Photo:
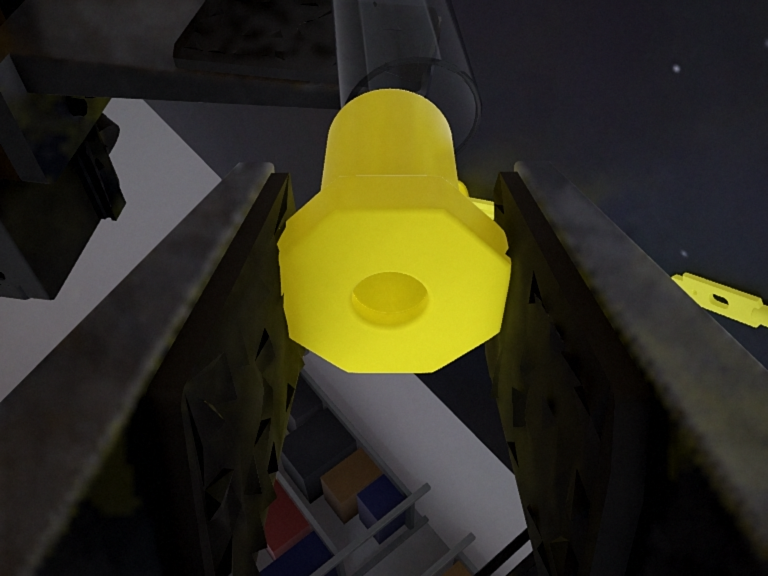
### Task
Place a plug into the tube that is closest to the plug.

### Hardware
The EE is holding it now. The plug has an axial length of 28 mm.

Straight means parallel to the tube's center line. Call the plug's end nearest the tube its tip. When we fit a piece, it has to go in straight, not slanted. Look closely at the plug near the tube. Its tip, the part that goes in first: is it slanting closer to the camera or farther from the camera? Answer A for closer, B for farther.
B
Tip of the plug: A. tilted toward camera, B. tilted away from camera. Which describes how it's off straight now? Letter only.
B
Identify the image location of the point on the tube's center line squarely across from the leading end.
[416, 142]
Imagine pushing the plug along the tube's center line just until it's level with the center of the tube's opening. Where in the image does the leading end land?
[386, 123]
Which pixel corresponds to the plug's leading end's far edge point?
[398, 193]
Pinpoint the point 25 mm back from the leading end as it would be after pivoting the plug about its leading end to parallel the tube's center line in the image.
[414, 297]
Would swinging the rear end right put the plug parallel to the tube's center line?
Yes
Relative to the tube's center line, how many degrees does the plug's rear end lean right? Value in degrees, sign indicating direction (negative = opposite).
-5
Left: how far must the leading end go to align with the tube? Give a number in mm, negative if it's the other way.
-3.5
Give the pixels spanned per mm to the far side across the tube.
6.0
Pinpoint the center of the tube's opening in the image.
[412, 121]
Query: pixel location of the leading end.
[389, 144]
